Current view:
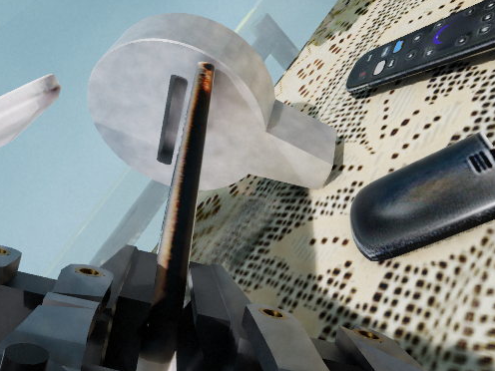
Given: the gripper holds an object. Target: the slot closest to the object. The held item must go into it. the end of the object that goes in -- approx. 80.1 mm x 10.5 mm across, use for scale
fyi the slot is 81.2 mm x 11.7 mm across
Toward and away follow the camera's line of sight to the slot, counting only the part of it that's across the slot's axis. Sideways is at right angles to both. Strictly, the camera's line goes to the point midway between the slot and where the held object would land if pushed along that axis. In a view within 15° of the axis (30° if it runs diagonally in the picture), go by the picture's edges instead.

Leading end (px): (194, 111)
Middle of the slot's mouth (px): (170, 123)
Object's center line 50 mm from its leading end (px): (185, 163)
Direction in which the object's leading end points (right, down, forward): [0.15, -0.59, 0.79]
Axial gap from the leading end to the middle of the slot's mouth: 5.1 mm
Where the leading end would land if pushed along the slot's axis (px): (197, 106)
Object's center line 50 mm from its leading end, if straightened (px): (166, 164)
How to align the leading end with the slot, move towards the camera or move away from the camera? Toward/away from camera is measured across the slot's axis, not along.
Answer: Away
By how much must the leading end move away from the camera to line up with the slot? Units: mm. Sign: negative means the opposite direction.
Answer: 24.6
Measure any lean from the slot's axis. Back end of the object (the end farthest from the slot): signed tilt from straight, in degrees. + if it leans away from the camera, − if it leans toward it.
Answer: -8°
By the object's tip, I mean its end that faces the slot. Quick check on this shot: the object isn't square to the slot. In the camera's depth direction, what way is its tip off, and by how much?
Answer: Away from the camera, 8°
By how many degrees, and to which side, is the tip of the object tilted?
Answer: 10° to the left
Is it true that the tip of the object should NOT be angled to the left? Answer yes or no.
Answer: yes
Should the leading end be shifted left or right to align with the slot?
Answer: Left
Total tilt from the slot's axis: 12 deg
